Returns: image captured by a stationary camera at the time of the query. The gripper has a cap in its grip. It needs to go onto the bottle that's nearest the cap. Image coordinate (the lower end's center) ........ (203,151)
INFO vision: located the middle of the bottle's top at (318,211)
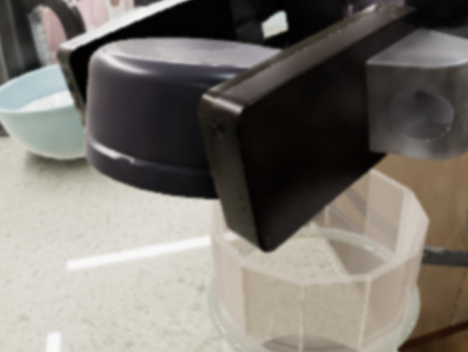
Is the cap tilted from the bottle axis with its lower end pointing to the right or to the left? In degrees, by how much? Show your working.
Lower end at (203,151)
10 mm back along its center line: (207,95)
If it were straight, that would be at (198,97)
The difference has a component of 9.1 px to the right
At about 5.98 px/mm, that's 9.1 / 5.98 = 1.5 mm
Its tail end leans asin(1.5 / 10) = 9° that way, so its lower end points to the left
=> 9° left
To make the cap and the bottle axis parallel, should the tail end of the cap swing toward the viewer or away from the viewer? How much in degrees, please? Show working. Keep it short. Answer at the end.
Lower end at (203,151)
10 mm back along its center line: (207,95)
If it were straight, that would be at (198,97)
The difference has a component of 2.5 px away from the viewer
At about 2.06 px/mm, that's 2.5 / 2.06 = 1.2 mm
Its tail end leans asin(1.2 / 10) = 7° that way, so its lower end points toward the viewer
=> 7° toward
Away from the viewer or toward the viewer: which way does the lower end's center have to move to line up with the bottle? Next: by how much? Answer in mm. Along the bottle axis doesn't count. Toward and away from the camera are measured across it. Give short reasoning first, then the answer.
Lower end at (203,151), bottle at (318,211)
Gap along the axis ≈ 6.4 mm
Pushed straight on, it lands at (207,182)
Its miss has a component of 33.0 px away from the viewer
Scale that way ≈ 3.09 px/mm
Offset = 33.0 / 3.09 = 10.7 mm
=> 10.7 mm toward
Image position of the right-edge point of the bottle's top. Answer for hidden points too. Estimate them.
(423,205)
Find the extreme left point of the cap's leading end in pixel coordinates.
(89,141)
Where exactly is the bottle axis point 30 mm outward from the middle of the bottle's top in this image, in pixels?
(321,22)
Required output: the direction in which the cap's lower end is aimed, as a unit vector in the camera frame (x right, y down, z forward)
[-0.09, 0.91, 0.40]
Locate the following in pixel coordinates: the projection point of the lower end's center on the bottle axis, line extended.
(319,176)
